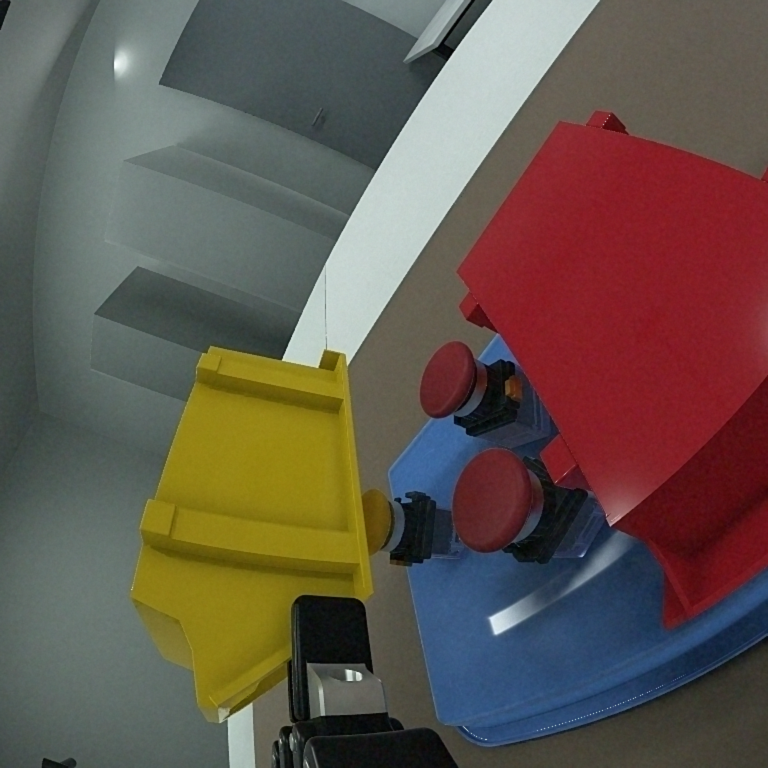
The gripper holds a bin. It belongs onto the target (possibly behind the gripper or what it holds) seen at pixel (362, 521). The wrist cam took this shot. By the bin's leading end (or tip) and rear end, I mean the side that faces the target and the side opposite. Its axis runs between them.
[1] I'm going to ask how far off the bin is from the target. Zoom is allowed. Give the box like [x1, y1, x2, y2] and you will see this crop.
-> [80, 300, 540, 760]
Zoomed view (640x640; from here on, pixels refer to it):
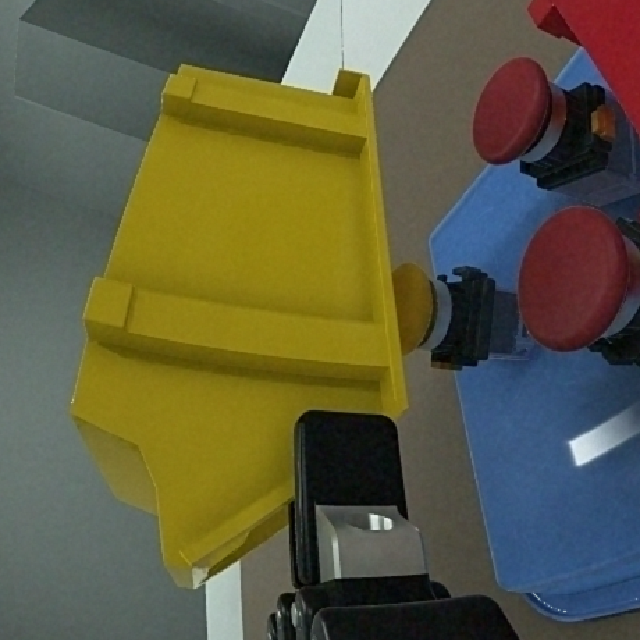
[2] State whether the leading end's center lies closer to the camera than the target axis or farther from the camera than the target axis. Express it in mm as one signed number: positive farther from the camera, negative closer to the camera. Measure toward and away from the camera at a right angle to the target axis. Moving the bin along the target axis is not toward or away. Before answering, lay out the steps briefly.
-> Leading end at [340, 293], target at [393, 308]
Gap along the axis ≈ 24.3 mm
Pushed straight on, it lands at [396, 304]
Its miss has a component of 2.0 px closer to the camera
Scale that way ≈ 1.11 px/mm
Offset = 2.0 / 1.11 = 1.8 mm
Answer: -1.8
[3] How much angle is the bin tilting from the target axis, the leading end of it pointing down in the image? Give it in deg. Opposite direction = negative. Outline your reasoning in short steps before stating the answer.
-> Leading end at [340, 293]
50 mm back along its center line: [209, 273]
If it were straight, that would be at [212, 263]
The difference has a component of 10.2 px down in the image
At about 2.72 px/mm, that's 10.2 / 2.72 = 3.7 mm
Its rear end leans asin(3.7 / 50) = 4° that way, so its leading end points up in the image
Answer: -4
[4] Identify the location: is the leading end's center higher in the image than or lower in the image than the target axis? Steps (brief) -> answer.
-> Leading end at [340, 293], target at [393, 308]
Gap along the axis ≈ 24.3 mm
Pushed straight on, it lands at [396, 304]
Its miss has a component of 4.9 px up in the image
Scale that way ≈ 2.44 px/mm
Offset = 4.9 / 2.44 = 2.0 mm
Answer: higher
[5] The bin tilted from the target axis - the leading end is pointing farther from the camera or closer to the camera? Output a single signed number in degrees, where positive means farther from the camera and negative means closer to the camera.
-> -8
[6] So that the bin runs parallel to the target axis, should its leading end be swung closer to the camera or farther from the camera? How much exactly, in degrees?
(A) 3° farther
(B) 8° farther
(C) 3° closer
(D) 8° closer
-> B
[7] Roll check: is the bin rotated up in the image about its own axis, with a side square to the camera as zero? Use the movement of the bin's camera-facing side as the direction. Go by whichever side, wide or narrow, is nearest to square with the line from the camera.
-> yes
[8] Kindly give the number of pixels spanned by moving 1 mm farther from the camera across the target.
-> 1.1
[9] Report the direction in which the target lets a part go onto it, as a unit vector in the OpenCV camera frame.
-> [0.86, 0.31, 0.41]
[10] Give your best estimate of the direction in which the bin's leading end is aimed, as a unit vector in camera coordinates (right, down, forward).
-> [0.93, 0.20, 0.31]
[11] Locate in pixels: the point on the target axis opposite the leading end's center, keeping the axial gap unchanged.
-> [337, 298]
